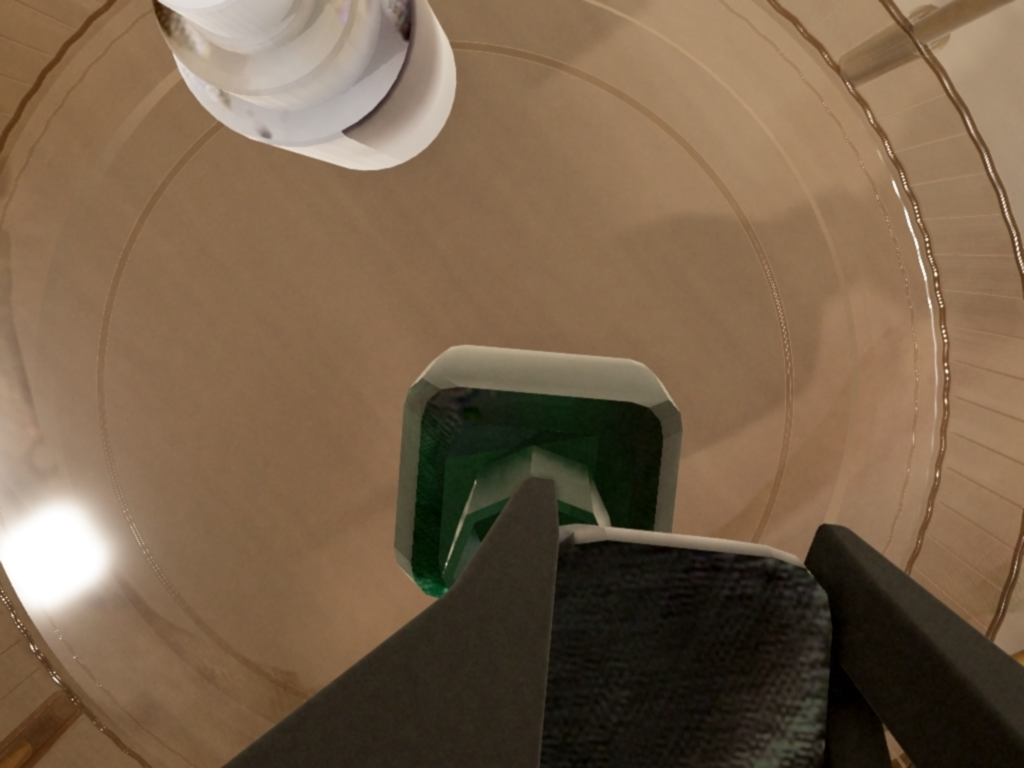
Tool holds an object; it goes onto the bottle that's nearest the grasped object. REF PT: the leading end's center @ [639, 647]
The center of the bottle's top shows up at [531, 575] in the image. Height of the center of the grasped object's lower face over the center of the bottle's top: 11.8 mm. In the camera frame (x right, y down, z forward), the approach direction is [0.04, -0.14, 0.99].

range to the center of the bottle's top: 14.8 cm
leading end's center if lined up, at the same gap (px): [529, 605]
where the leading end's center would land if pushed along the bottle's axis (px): [632, 614]
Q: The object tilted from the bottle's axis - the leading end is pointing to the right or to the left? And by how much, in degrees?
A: left, 4°
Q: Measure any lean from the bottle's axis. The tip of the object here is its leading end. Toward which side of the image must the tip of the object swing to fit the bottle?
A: Right
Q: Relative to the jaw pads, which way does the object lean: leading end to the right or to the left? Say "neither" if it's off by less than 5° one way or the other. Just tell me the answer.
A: neither
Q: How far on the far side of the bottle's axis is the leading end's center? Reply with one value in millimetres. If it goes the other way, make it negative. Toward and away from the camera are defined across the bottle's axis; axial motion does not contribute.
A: +6.4
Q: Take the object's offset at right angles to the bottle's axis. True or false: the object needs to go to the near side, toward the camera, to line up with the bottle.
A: True
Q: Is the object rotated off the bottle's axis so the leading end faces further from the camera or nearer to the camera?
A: further
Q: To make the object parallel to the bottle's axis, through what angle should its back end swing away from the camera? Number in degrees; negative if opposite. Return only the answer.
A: +15
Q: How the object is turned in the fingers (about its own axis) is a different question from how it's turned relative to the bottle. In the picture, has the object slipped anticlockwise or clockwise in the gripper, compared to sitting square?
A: anticlockwise
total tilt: 16°
